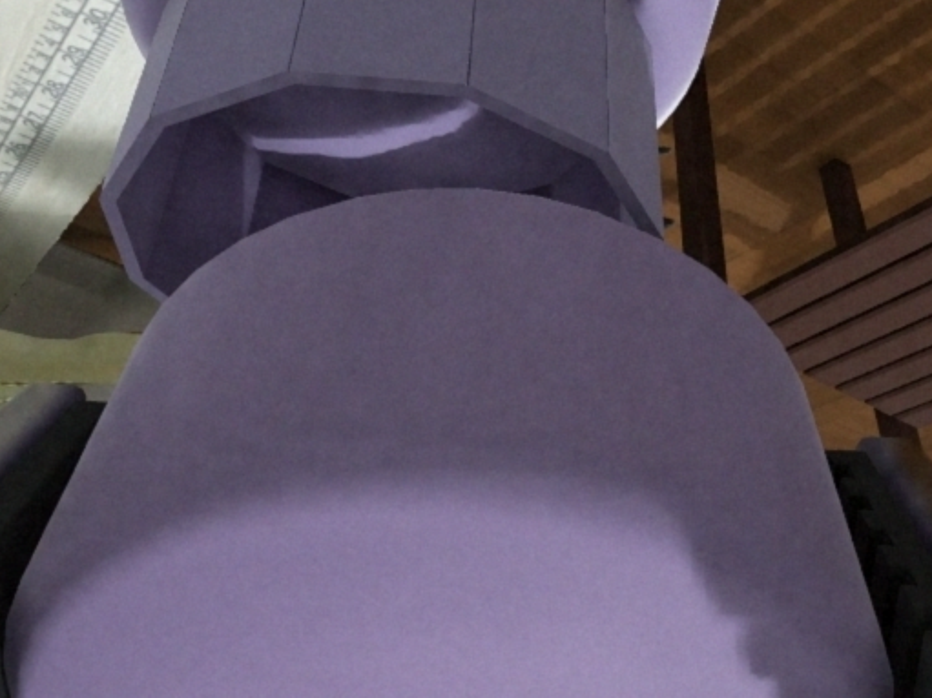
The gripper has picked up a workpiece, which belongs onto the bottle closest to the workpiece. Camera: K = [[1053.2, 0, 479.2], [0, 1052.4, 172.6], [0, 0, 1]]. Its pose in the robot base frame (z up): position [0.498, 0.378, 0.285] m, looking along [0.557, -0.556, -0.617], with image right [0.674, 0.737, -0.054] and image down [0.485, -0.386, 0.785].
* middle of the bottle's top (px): (383, 261)
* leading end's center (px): (463, 464)
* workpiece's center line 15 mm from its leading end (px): (451, 625)
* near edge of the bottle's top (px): (390, 71)
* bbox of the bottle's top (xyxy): [104, 73, 658, 386]
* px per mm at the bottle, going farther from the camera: 6.1
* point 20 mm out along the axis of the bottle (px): (355, 475)
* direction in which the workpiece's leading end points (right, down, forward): [0.05, -0.52, 0.85]
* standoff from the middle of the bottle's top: 17 mm
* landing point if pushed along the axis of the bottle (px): (475, 288)
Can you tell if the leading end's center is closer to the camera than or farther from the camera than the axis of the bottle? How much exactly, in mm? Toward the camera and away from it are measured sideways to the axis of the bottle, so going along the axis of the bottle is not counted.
farther, 3 mm
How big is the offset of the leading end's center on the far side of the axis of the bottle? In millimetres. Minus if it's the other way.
3
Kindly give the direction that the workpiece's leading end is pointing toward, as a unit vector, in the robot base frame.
[0.25, -0.24, -0.94]
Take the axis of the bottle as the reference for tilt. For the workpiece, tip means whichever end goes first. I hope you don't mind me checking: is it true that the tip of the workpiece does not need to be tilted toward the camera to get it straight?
No
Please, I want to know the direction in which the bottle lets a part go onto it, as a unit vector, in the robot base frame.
[0.00, 0.00, -1.00]
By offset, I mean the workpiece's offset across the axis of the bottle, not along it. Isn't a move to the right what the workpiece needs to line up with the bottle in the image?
No
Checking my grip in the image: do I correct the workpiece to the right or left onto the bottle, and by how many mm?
Left, 9 mm
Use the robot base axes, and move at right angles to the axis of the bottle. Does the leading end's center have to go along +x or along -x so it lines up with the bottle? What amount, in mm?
-x, 8 mm
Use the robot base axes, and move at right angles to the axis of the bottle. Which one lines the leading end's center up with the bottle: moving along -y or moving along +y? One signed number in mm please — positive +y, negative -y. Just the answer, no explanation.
-3
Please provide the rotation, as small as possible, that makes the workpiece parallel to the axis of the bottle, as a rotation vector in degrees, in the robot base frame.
[14, 15, 0]
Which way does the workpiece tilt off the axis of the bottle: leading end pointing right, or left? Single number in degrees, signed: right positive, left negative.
1
